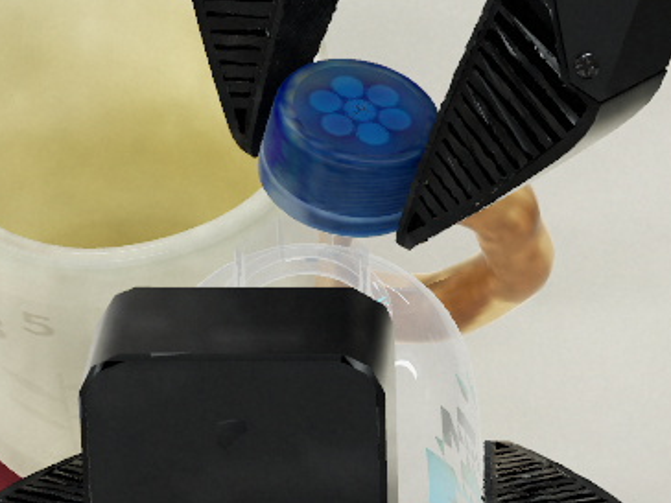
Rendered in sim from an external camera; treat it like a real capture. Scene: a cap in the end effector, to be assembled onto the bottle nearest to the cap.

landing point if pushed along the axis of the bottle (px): x=345, y=223
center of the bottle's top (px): x=300, y=271
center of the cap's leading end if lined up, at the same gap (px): x=296, y=228
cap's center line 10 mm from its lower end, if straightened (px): x=340, y=146

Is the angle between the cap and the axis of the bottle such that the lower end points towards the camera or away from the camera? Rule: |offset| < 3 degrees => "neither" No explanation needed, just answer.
towards
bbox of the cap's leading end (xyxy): [256, 122, 428, 239]

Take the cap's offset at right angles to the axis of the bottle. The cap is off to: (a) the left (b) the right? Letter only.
b

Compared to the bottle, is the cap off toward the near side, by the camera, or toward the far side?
Toward the far side, 9.8 mm.

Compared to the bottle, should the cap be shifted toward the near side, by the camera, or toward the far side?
Toward the near side, 9.8 mm.

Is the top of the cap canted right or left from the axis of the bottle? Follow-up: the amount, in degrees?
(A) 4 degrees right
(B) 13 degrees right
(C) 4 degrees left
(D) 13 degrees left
B

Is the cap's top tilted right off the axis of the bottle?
yes
